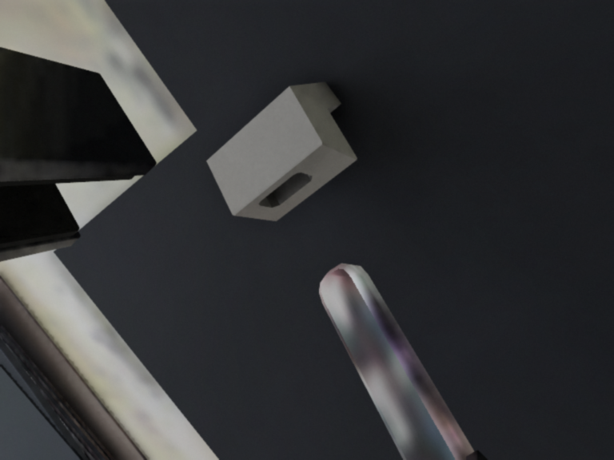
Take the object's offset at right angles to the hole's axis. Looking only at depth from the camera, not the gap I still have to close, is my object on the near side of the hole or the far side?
It's on the far side.
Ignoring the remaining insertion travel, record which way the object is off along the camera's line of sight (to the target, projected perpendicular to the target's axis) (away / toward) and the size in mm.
Away, 1.5 mm
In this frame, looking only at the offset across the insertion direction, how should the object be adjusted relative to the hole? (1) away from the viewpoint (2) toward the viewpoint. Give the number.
2
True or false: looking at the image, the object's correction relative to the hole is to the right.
False
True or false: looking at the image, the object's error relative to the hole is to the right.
True
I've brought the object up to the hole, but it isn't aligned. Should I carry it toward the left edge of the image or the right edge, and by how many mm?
The left edge, 2.0 mm
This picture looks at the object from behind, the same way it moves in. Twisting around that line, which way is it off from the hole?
Counterclockwise.
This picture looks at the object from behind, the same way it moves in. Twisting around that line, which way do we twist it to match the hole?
Clockwise.
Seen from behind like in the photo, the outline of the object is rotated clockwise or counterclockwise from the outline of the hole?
counterclockwise
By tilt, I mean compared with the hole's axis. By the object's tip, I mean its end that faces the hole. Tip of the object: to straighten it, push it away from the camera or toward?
Toward
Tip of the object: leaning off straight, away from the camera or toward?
Away
